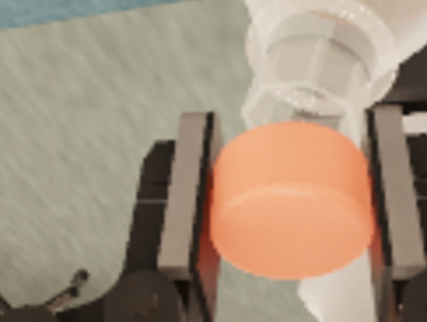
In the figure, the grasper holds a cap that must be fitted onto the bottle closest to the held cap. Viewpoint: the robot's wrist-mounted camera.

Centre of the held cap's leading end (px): (290, 169)
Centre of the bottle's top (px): (300, 125)
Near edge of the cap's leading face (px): (306, 118)
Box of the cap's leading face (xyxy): [215, 117, 366, 213]
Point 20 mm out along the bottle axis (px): (276, 202)
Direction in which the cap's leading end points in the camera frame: [0.03, -0.79, 0.61]

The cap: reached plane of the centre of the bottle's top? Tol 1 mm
No
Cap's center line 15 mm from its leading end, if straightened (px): (271, 229)
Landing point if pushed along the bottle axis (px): (299, 138)
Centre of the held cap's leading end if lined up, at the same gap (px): (290, 156)

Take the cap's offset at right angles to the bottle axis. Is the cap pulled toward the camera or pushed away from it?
pushed

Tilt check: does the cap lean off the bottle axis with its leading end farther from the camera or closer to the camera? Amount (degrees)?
0 degrees

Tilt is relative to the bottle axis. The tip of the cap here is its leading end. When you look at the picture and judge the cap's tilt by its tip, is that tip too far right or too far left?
The tip is too far left.

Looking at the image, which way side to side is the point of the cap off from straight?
Left
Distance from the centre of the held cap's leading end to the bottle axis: 3.5 mm
